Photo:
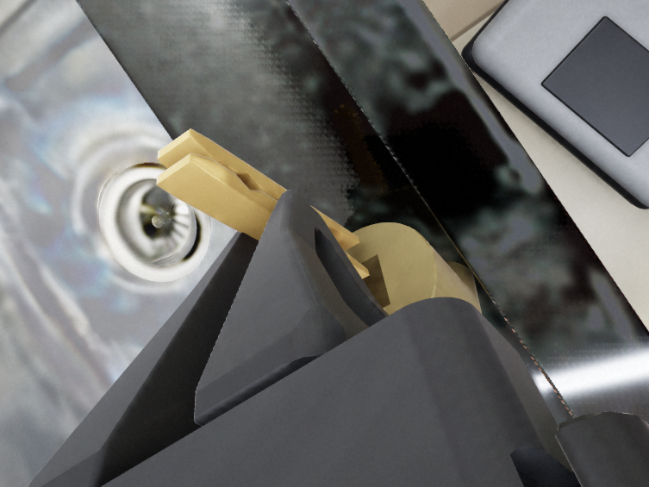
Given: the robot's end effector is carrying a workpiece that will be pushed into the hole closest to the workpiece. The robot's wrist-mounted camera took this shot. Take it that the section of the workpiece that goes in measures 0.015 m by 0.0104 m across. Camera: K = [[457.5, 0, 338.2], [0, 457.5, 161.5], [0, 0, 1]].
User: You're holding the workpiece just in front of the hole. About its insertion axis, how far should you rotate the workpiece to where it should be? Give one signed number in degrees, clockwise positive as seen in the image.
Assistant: -3°
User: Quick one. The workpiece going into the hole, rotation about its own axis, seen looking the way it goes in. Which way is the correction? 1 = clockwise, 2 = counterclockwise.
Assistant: 2
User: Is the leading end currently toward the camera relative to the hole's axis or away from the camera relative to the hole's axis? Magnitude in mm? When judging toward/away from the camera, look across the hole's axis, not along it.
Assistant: Away, 7 mm
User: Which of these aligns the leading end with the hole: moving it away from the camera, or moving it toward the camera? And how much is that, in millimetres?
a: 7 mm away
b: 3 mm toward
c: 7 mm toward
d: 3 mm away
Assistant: c
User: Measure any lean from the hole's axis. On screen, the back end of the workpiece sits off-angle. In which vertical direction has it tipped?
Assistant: Down
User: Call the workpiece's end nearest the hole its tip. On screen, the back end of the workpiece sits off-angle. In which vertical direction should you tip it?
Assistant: Up
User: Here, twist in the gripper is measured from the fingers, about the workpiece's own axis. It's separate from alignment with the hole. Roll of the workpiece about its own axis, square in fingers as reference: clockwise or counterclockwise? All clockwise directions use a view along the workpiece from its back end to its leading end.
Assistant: Clockwise
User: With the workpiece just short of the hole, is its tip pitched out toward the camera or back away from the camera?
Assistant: Back away from the camera
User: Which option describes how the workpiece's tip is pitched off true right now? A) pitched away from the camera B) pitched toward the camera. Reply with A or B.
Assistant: A
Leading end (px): (351, 262)
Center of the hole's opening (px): (363, 288)
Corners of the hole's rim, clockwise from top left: (339, 275), (377, 254), (390, 304), (348, 326)
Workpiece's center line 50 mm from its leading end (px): (256, 205)
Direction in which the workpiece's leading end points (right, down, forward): [0.52, 0.46, 0.72]
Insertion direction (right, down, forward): [0.57, 0.61, 0.55]
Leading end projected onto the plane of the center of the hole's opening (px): (360, 270)
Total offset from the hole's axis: 8 mm
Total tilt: 14 degrees
